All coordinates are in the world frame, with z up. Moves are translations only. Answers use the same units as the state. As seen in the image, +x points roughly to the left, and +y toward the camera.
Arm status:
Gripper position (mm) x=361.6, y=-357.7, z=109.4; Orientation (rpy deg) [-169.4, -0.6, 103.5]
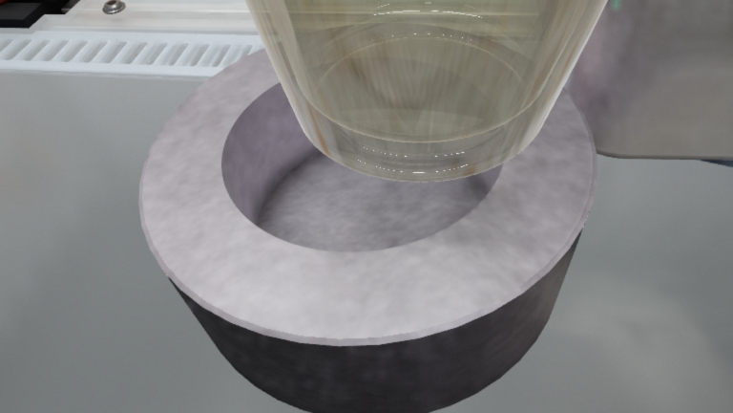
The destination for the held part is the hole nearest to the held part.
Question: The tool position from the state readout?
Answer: x=361.6, y=-357.7, z=109.4
